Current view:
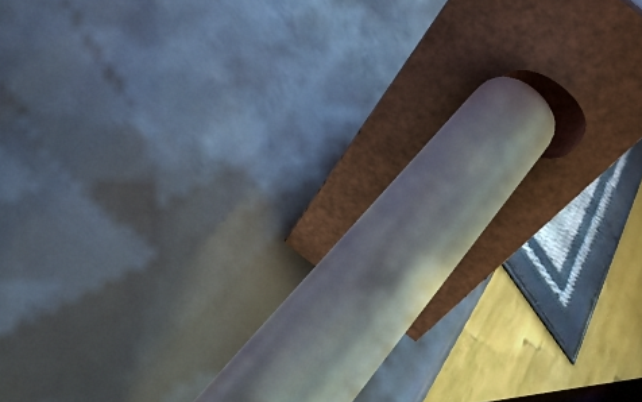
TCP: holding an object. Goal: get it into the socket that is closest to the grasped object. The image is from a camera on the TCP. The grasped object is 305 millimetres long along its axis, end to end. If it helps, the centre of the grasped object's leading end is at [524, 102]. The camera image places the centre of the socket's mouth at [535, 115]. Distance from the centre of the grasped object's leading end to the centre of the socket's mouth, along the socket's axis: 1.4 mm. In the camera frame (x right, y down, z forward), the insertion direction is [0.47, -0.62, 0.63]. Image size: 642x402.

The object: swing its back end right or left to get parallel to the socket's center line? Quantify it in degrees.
right, 6°

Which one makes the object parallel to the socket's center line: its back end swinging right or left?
right

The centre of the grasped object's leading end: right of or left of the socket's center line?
left

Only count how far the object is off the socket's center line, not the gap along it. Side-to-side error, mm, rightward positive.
-2.0 mm

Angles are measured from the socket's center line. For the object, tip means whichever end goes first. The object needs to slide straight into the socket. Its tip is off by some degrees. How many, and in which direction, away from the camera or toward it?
8 degrees, toward the camera.

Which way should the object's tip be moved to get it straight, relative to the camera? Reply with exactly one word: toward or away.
away

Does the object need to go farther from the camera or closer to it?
Farther from the camera, by 1.9 mm.

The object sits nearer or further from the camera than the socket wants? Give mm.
Nearer, 1.9 mm.

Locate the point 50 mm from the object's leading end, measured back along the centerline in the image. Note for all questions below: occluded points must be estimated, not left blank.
[289, 388]

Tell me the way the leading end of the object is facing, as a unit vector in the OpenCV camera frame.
[0.58, -0.64, 0.51]

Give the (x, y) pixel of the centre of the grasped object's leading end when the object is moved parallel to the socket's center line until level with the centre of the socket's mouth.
[528, 96]

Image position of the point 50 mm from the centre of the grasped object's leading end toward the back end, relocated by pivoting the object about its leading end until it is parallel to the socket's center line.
[350, 387]
